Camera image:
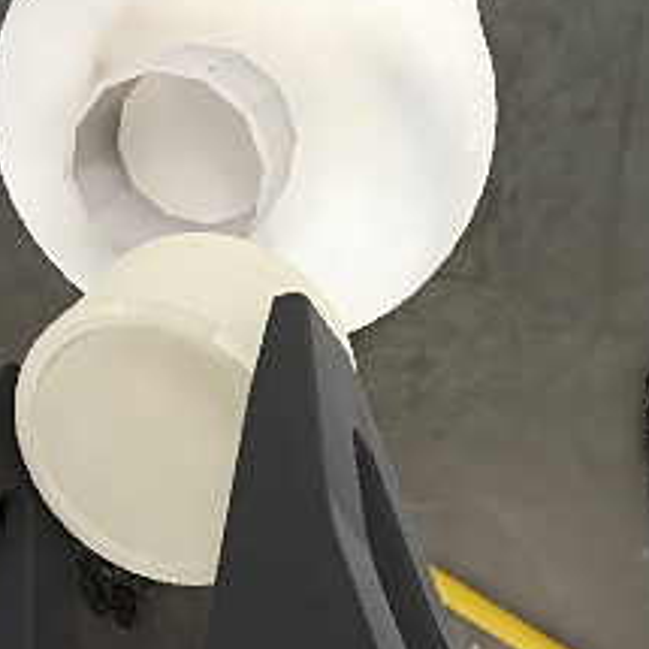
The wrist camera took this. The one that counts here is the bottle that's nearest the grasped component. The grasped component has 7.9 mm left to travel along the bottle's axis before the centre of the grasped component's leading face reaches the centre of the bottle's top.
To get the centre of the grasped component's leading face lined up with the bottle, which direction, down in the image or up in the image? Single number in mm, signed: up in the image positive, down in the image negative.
+25.6
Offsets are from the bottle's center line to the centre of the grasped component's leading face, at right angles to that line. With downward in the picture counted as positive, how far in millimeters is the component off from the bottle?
+25.6 mm
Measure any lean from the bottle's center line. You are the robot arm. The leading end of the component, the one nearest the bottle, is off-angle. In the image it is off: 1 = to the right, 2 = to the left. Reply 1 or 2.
1
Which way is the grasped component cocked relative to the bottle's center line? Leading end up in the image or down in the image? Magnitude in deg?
3 degrees down
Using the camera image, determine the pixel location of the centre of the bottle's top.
(163, 171)
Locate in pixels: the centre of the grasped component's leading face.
(212, 364)
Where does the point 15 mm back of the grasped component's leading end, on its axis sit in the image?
(177, 411)
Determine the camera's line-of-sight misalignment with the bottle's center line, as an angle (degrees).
23
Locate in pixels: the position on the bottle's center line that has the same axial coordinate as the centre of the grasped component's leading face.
(146, 185)
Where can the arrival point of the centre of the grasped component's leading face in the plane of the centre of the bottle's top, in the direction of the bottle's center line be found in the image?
(225, 340)
